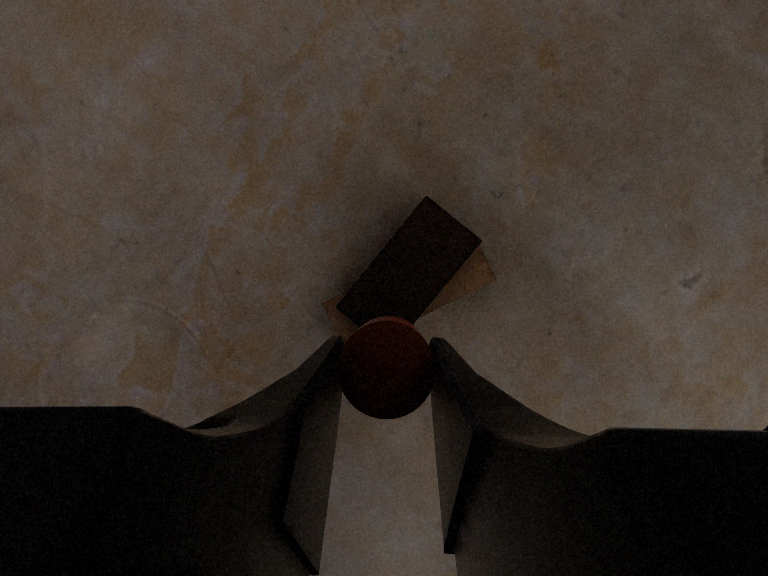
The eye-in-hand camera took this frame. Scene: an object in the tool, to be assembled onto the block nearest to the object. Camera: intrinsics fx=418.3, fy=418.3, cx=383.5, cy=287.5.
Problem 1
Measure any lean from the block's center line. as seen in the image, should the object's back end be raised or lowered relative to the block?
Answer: it should be lowered.
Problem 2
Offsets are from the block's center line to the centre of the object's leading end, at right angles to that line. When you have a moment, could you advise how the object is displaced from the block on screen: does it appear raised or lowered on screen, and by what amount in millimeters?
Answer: Lowered, 30.4 mm
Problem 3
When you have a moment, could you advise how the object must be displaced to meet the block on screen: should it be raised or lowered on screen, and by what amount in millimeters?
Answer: Raised, 30.4 mm
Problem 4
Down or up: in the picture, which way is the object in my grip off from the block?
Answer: down
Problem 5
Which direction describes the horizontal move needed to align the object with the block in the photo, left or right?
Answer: Right
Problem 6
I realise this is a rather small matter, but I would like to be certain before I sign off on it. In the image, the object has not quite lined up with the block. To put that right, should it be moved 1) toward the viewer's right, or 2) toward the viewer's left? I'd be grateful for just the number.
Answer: 1
